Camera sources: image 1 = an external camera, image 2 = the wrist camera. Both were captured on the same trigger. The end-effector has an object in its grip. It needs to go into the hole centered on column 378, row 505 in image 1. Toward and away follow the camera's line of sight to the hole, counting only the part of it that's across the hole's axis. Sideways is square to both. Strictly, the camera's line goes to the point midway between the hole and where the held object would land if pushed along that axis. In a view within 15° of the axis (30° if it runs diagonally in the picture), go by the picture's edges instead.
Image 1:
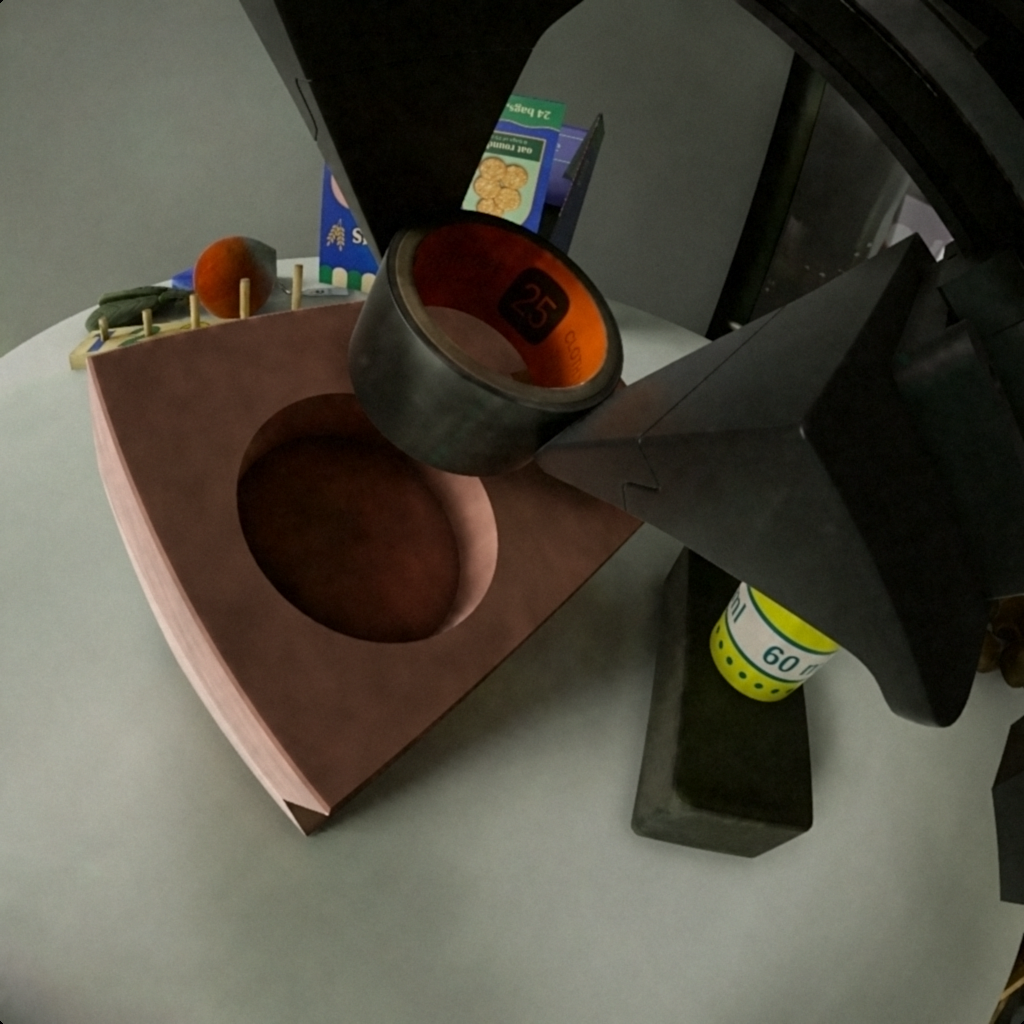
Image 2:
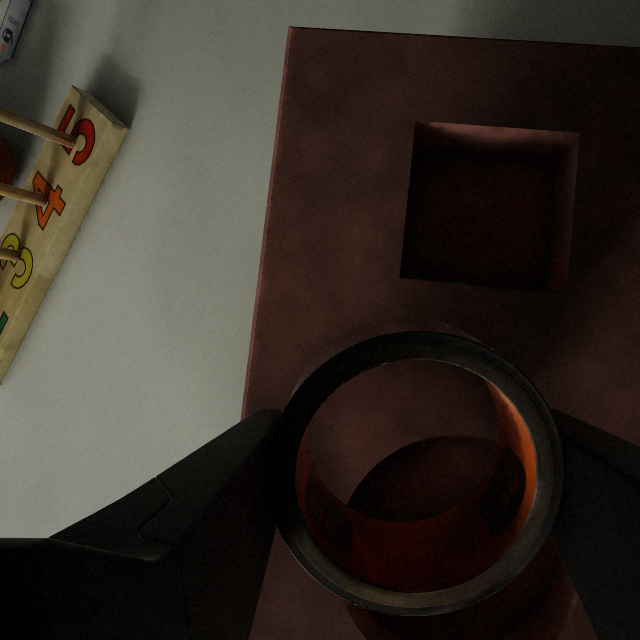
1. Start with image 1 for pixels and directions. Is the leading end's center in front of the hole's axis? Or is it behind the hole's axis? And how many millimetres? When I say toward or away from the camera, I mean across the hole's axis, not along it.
behind, 29.6 mm
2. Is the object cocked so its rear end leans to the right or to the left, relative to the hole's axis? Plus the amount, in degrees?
left, 1°
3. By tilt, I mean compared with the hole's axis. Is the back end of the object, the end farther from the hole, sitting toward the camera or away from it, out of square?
Toward the camera
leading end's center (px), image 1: (457, 376)
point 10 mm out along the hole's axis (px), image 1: (400, 477)
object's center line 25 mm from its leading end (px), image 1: (518, 299)
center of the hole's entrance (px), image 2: (457, 557)
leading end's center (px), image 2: (402, 431)
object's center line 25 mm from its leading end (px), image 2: (416, 476)
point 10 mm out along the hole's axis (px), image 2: (465, 572)
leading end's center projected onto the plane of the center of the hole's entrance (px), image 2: (399, 426)
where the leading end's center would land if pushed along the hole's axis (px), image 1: (431, 408)
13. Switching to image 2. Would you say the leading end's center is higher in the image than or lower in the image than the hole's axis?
higher
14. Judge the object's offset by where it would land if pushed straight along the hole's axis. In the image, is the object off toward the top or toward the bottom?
Top
